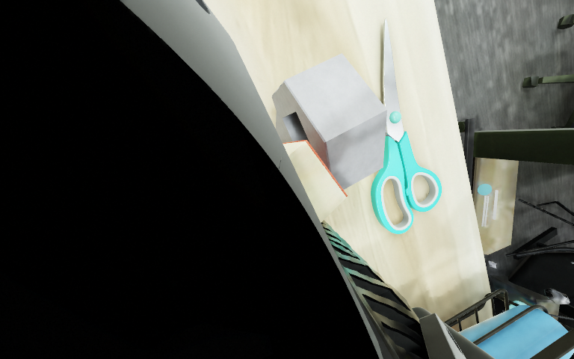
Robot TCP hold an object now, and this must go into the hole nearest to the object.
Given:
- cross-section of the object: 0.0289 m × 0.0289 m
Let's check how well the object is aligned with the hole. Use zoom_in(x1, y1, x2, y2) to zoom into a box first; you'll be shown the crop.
zoom_in(240, 10, 500, 270)
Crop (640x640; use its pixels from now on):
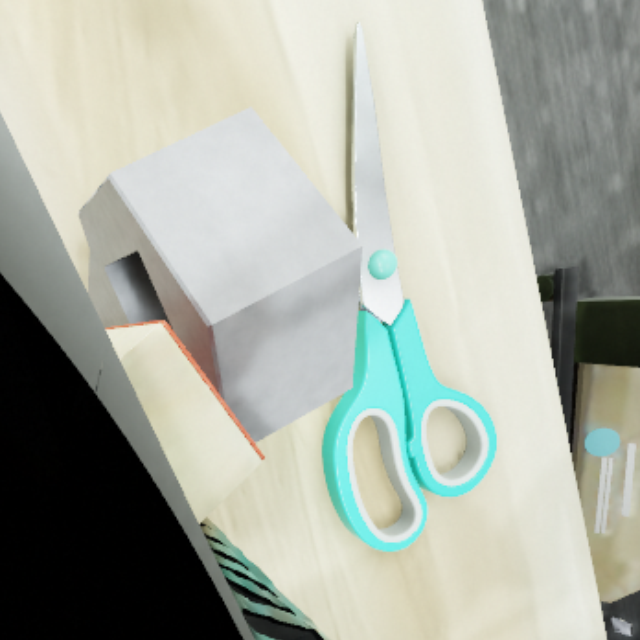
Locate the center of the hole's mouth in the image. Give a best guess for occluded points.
(148, 325)
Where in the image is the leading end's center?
(178, 386)
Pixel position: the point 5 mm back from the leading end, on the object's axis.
(159, 404)
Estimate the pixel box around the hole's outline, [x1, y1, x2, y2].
[103, 250, 202, 395]
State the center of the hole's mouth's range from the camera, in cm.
12.2 cm
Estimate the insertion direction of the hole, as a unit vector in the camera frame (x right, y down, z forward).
[0.87, -0.47, 0.13]
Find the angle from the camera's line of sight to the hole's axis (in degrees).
75 degrees
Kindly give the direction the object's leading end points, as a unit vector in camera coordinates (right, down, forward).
[0.73, -0.66, 0.16]
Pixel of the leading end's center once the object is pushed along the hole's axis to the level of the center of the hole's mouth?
(208, 371)
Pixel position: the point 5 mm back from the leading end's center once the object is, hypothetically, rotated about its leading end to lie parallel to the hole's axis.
(155, 399)
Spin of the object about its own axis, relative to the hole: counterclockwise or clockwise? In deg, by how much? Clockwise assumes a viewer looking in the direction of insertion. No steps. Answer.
0 degrees
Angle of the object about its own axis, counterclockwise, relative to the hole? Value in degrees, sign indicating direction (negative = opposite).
0
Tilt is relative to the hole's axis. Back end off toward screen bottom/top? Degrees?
Toward screen bottom, 14°
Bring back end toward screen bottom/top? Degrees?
Toward screen top, 14°
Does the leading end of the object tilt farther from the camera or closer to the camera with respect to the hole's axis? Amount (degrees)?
farther, 3 degrees
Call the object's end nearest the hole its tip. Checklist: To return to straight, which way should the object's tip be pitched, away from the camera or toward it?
The tip should be pitched 3° toward the camera.
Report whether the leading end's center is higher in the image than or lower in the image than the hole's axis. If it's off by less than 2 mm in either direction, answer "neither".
lower
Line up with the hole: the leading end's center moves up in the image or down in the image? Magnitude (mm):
up, 13.7 mm
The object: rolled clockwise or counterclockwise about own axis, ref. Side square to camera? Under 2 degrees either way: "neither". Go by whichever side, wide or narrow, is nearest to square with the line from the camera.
clockwise
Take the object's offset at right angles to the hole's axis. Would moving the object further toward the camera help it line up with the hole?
No
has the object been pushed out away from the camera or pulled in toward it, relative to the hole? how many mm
pulled in toward the camera, 22.9 mm
